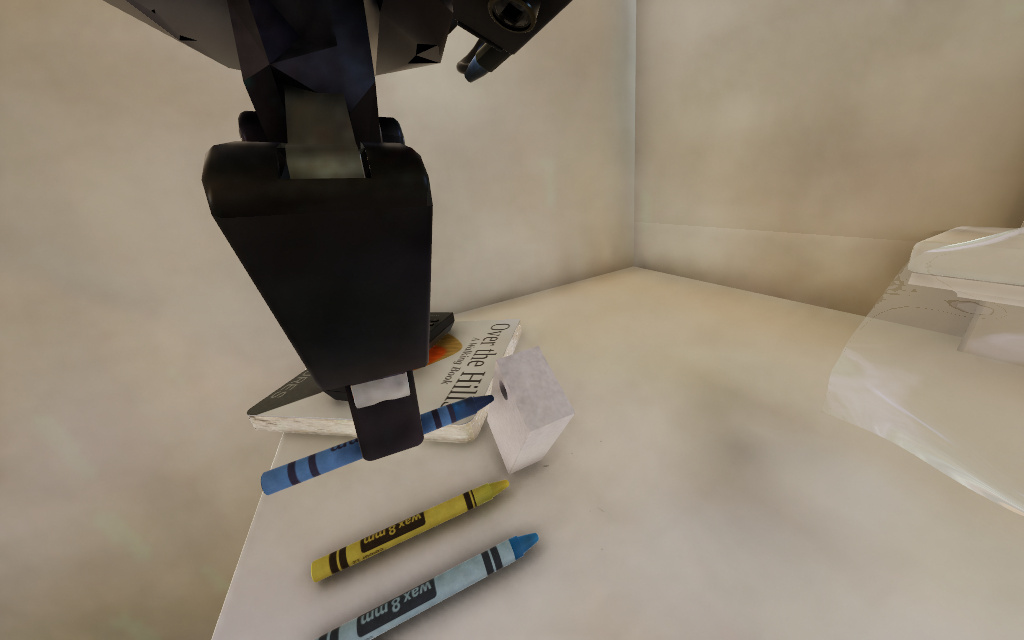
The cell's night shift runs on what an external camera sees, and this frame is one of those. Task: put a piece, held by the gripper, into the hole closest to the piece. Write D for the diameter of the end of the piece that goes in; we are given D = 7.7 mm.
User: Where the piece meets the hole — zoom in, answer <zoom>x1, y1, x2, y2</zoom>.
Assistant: <zoom>430, 360, 530, 460</zoom>
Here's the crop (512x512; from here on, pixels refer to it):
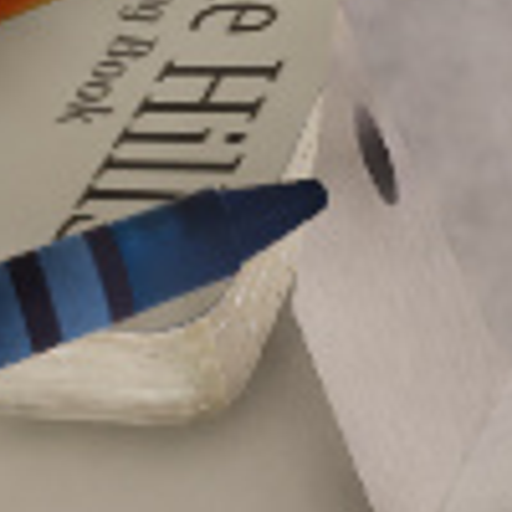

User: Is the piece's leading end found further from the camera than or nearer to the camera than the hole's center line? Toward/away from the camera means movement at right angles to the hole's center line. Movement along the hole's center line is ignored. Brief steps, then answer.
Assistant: Leading end at (326, 191), hole at (375, 154)
Gap along the axis ≈ 3.7 mm
Pushed straight in, it lands at (366, 176)
Its miss has a component of 15.3 px further from the camera
Scale that way ≈ 2.78 px/mm
Offset = 15.3 / 2.78 = 5.5 mm
=> Further
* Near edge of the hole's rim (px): (387, 149)
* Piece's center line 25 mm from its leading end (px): (40, 299)
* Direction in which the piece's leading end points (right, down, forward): [0.90, -0.27, 0.34]
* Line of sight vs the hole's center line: 76°
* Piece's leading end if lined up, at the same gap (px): (333, 169)
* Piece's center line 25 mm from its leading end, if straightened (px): (39, 296)
